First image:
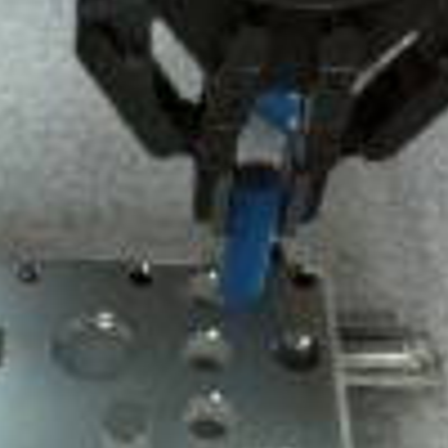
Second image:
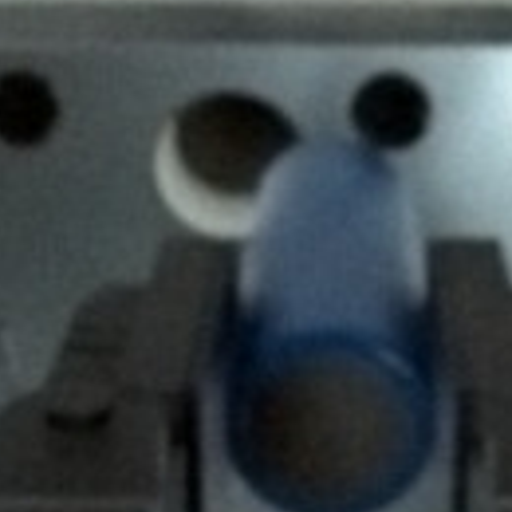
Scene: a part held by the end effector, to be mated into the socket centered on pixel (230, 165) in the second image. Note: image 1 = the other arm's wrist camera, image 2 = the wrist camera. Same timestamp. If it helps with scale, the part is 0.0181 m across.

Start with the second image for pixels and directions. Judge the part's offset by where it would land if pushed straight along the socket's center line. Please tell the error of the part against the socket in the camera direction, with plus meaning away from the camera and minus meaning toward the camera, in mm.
+1.4 mm
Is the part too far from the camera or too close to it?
Too far from the camera, by 1.4 mm.
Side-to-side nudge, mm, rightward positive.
-13.1 mm
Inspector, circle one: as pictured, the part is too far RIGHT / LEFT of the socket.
Right
